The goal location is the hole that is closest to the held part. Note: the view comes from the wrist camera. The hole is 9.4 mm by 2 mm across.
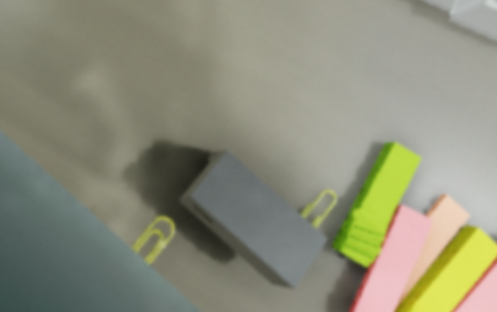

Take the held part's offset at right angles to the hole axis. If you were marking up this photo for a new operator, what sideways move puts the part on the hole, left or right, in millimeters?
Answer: Right, 7.7 mm
